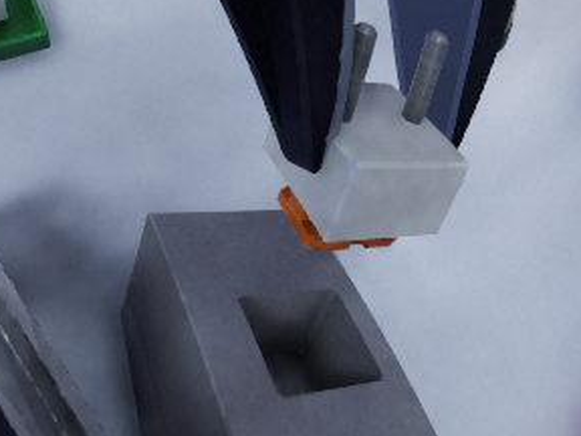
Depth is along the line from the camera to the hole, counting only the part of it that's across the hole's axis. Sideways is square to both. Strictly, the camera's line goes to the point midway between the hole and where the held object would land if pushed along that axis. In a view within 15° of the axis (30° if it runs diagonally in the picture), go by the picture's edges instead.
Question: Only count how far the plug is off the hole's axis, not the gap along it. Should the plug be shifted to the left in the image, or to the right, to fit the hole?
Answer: It should be shifted to the right.
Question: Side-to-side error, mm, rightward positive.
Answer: -5.7 mm
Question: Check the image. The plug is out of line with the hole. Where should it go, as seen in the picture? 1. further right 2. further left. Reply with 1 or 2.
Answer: 1
